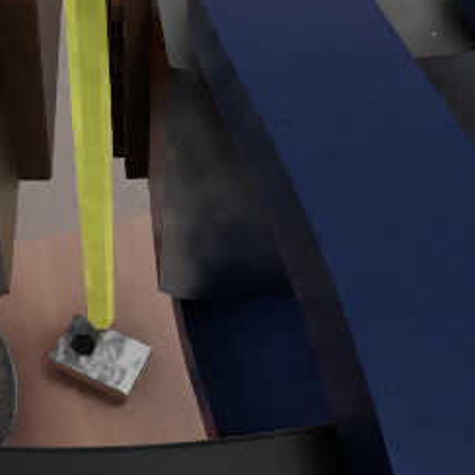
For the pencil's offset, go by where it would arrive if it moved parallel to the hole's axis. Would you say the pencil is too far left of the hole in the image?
No

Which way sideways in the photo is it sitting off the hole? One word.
right

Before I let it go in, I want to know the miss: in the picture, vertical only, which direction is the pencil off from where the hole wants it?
Up

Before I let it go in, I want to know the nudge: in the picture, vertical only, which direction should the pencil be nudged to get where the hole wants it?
Down

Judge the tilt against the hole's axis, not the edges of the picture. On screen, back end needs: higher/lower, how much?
Lower, 12°
